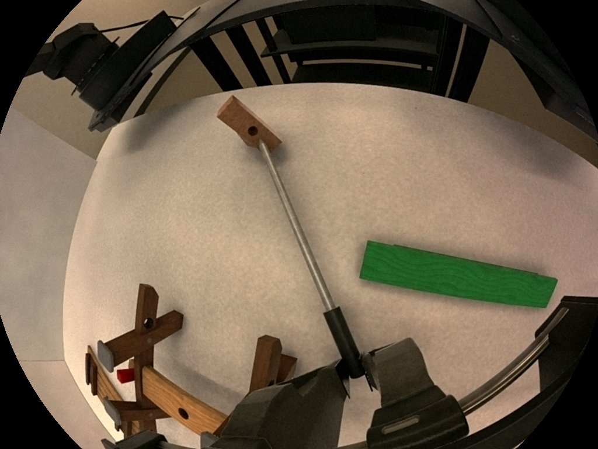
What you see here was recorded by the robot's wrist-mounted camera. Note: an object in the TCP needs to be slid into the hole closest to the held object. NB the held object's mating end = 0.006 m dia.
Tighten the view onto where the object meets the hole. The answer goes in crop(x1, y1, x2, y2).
crop(200, 70, 300, 170)
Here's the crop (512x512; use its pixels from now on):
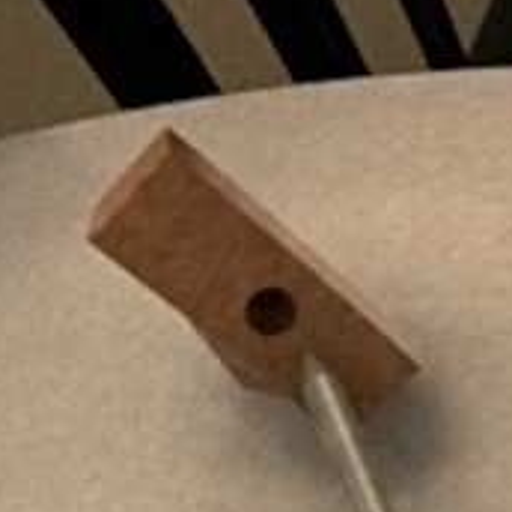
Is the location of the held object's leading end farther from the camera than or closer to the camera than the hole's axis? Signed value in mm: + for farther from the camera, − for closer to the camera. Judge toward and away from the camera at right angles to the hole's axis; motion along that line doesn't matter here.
9.3
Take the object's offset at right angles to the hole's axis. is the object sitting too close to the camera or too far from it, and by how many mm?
too far from the camera, 9.3 mm
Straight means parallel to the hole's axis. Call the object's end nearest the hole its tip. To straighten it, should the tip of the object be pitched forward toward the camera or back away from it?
The tip should be pitched back away from the camera.
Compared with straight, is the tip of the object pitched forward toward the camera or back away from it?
The tip is pitched forward toward the camera.
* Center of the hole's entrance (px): (271, 311)
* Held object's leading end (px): (309, 358)
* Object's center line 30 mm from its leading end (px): (364, 492)
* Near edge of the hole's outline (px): (262, 288)
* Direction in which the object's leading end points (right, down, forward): [-0.37, -0.87, 0.34]
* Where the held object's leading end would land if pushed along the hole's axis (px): (307, 354)
